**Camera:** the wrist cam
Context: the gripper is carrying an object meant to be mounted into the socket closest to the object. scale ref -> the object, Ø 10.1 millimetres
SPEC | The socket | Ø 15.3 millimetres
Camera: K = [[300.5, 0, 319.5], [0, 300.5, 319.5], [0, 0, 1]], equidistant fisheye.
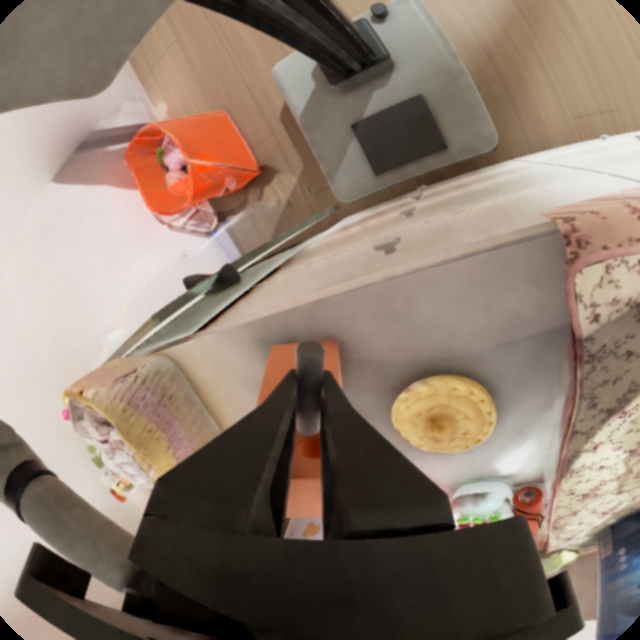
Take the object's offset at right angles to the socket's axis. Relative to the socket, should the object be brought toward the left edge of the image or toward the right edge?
It should be brought toward the right edge.

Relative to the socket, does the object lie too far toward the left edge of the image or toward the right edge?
It lies too far toward the left edge.

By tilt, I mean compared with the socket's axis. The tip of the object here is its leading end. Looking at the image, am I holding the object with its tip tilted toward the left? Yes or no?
Yes

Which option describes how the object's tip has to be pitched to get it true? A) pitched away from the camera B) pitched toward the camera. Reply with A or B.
B
